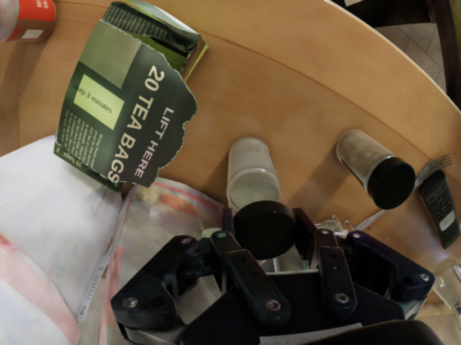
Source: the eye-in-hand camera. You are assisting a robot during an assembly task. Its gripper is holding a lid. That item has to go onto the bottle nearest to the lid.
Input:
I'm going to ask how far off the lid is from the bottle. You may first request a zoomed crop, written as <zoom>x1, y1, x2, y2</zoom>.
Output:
<zoom>190, 150, 310, 270</zoom>
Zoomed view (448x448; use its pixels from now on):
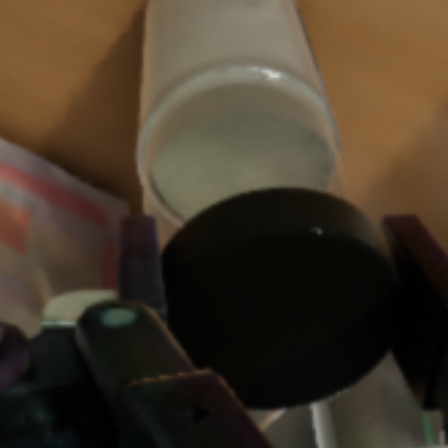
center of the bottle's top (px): (240, 162)
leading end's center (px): (273, 285)
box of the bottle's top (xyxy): [138, 71, 341, 242]
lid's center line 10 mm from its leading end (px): (279, 321)
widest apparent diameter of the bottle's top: 204 px
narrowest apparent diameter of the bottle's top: 170 px
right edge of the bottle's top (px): (342, 147)
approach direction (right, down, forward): [0.02, -0.46, 0.89]
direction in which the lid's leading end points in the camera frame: [-0.01, -0.46, 0.89]
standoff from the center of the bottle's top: 28 mm
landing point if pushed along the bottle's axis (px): (260, 199)
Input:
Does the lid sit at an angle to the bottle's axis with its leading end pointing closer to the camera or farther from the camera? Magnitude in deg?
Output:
0 degrees
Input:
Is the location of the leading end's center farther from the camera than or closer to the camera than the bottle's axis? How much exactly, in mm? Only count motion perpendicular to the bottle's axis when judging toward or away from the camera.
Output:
farther, 10 mm
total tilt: 1 degree
